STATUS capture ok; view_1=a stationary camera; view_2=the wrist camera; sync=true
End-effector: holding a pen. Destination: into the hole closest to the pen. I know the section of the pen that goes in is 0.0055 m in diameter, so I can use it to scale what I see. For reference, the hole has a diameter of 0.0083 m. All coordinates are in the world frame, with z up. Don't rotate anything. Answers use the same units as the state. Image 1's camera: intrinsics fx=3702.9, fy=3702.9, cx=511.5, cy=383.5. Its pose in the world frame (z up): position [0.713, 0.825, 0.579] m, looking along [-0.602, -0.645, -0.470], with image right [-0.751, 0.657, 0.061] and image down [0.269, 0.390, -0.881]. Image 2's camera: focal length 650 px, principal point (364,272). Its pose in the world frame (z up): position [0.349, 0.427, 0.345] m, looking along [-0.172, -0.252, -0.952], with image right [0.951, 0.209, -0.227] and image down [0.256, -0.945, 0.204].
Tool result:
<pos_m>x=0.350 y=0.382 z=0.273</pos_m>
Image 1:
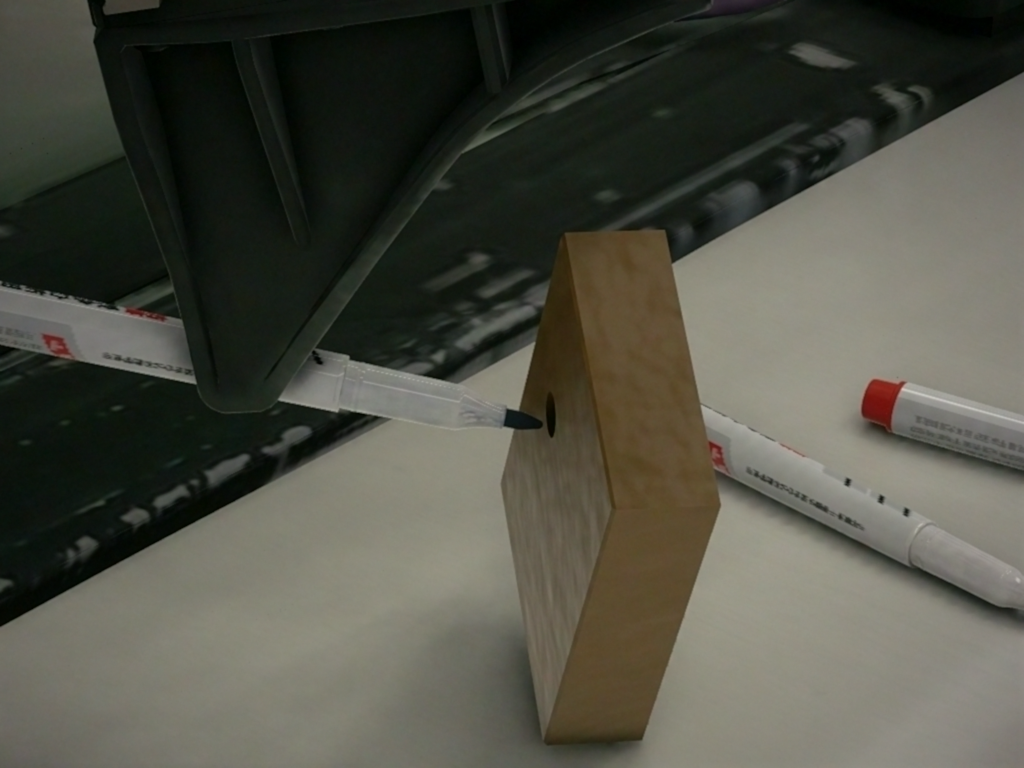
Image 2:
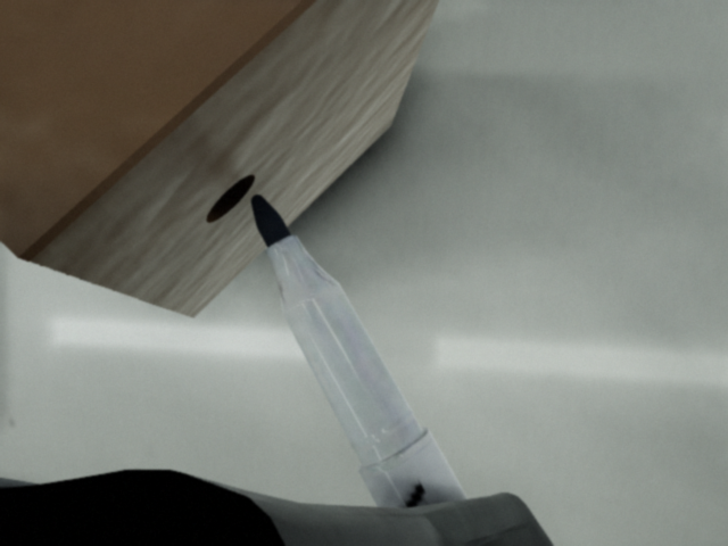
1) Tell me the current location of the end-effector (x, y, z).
x=0.350 y=0.382 z=0.273
